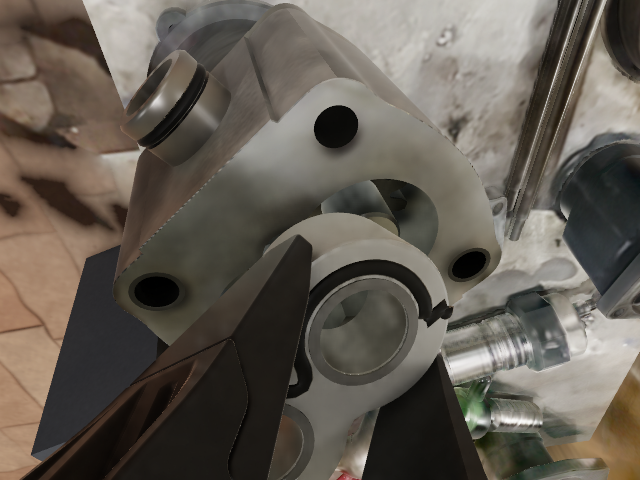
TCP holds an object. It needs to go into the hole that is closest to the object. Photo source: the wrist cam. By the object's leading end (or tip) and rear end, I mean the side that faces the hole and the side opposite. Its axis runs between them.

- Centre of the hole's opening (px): (325, 277)
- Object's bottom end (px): (285, 340)
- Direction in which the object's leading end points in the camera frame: [-0.31, -0.29, 0.90]
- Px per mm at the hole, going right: 3.4
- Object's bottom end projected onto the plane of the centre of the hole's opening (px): (274, 283)
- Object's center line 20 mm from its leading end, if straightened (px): (300, 411)

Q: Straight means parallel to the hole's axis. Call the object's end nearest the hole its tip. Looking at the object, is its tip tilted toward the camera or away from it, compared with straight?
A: away

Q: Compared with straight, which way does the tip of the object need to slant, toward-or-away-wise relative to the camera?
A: Toward the camera

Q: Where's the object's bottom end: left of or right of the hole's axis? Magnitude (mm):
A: Left, 14.8 mm

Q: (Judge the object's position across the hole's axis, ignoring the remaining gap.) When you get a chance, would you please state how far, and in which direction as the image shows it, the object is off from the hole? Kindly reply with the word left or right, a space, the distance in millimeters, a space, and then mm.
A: left 14.8 mm

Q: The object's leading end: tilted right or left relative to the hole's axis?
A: Left

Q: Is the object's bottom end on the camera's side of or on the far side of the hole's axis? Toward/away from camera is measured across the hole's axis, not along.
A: Camera's side
